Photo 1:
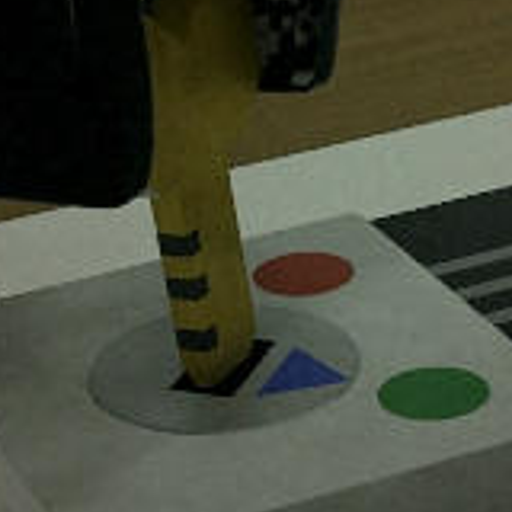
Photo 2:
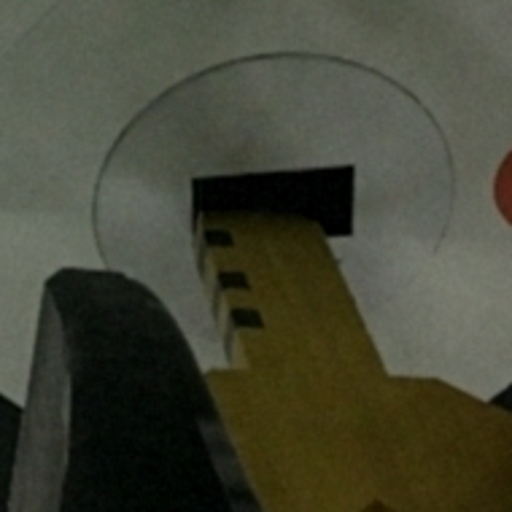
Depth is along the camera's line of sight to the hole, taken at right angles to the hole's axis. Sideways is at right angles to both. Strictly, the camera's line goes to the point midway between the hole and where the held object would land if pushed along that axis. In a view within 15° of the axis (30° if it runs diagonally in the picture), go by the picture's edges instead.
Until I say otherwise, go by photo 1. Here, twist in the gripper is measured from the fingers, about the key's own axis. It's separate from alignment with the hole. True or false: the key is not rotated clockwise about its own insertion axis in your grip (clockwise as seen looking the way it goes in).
True
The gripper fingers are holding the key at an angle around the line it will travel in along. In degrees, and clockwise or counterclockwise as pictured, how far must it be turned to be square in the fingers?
3 degrees, clockwise
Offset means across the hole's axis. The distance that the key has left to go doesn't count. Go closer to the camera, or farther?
Farther.
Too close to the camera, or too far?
Too close.
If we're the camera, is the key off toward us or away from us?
toward us
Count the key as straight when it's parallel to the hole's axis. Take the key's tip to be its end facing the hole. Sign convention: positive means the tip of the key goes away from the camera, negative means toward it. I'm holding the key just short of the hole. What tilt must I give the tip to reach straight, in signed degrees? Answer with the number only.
2
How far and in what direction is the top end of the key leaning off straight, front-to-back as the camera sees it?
2° away from the camera
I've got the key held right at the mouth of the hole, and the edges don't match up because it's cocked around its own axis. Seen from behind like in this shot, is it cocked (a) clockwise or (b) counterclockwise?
a
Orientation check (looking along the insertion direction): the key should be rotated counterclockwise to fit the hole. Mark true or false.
True
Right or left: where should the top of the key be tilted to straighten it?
right
